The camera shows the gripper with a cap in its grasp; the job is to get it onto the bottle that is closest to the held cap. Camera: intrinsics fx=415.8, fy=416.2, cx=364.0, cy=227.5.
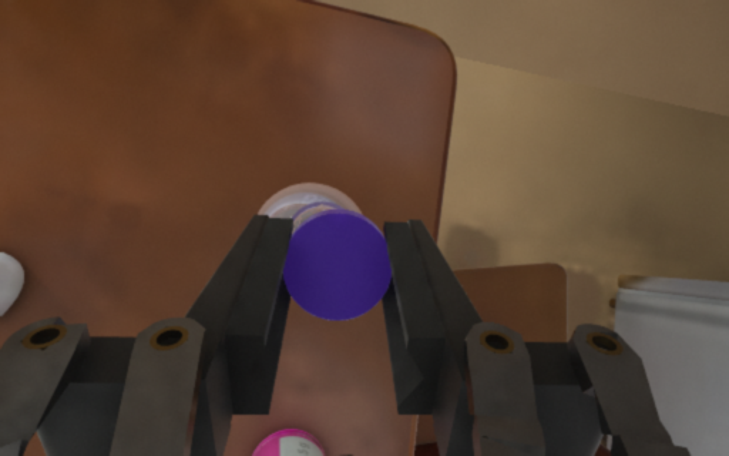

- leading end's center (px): (337, 260)
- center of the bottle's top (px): (325, 238)
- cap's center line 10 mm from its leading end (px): (337, 267)
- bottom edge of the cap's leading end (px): (337, 311)
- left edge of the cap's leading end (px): (285, 259)
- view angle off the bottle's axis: 7°
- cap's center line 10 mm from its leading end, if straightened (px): (343, 261)
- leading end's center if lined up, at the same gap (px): (338, 236)

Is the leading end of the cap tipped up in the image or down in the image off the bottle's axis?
up

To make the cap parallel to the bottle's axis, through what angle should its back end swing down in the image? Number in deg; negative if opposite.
-9

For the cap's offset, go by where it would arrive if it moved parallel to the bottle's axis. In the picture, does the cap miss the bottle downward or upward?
It misses downward in the picture.

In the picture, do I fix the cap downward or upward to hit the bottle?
Fix it upward in the picture.
